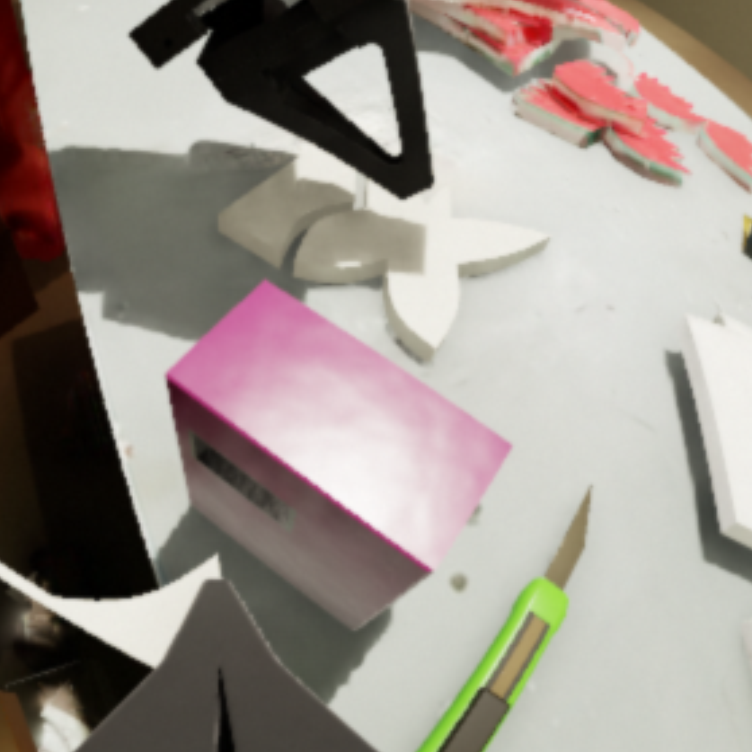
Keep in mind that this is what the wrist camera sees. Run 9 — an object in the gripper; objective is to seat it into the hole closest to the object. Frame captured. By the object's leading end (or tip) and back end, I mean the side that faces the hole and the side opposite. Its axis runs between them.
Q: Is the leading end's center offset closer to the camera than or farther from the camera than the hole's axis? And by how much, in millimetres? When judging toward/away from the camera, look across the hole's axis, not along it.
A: 1 mm farther
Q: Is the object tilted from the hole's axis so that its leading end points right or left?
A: Left
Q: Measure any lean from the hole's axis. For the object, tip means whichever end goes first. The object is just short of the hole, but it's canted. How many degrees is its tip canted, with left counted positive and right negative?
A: +13.4°
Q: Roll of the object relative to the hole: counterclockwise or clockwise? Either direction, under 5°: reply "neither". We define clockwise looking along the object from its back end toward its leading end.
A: neither
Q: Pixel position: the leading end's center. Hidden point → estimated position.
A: [217, 559]
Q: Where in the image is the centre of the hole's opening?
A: [240, 481]
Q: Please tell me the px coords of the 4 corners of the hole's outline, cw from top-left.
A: [192, 433], [290, 508], [285, 528], [196, 458]
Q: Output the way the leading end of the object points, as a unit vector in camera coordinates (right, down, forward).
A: [0.43, -0.77, 0.46]
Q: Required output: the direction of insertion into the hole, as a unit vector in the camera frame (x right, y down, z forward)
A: [0.63, -0.66, 0.40]
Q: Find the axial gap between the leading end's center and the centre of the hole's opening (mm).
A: 15
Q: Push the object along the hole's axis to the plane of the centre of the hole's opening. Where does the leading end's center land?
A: [264, 505]
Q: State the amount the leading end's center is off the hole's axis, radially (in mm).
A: 7
